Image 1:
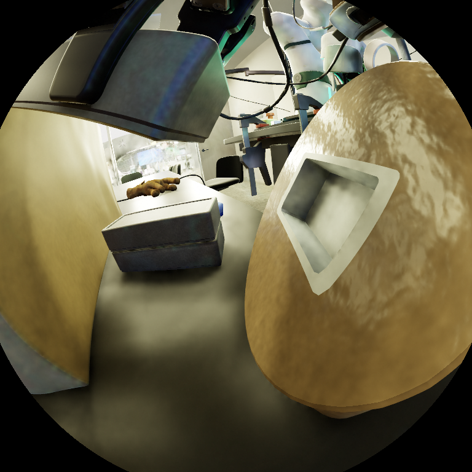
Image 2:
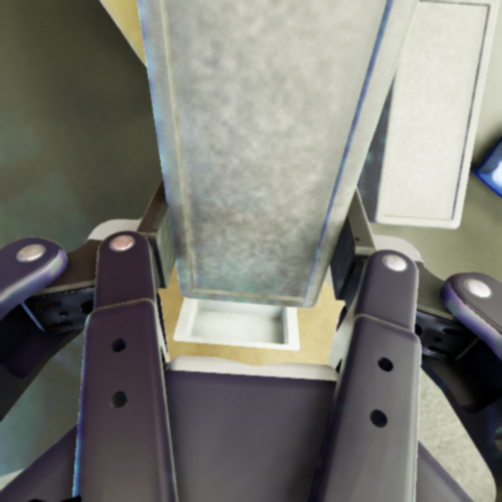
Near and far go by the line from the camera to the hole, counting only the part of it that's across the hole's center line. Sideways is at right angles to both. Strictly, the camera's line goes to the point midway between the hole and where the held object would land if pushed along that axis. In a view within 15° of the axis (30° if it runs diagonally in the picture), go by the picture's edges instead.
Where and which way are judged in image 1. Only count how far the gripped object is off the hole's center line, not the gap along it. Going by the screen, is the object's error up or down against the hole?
The error is up on the screen.
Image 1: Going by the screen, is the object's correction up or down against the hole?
The correction is down on the screen.
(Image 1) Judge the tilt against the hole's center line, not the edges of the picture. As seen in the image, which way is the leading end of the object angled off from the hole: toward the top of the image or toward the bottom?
bottom
